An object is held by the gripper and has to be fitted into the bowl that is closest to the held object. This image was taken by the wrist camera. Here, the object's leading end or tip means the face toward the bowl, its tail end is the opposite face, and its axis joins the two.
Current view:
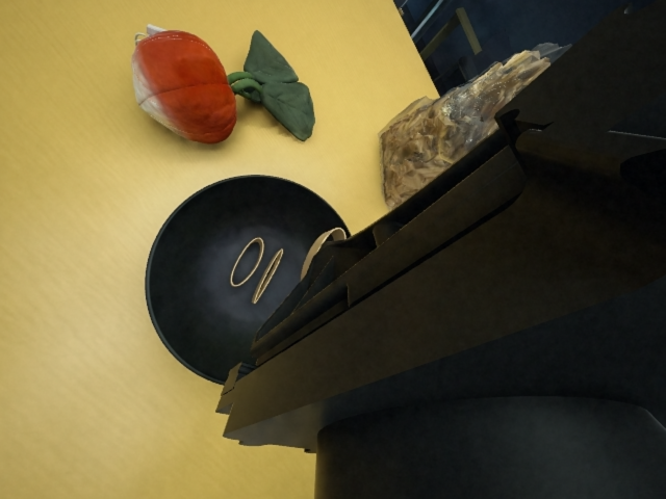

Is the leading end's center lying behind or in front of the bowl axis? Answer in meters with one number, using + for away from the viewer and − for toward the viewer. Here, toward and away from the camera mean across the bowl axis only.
0.0194
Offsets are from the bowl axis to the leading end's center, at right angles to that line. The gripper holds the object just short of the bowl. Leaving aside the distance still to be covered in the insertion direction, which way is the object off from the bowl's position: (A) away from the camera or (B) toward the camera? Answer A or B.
A
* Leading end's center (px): x=318, y=260
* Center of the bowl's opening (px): x=282, y=271
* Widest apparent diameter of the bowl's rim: 212 px
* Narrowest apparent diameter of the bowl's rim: 205 px
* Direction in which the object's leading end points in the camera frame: [-0.55, 0.15, 0.82]
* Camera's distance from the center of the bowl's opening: 17.0 cm
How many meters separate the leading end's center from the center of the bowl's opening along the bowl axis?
Can't tell exactly from this far: roughly 0.0190 to 0.0370 m. A closer look would help.
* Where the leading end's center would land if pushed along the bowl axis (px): x=303, y=264
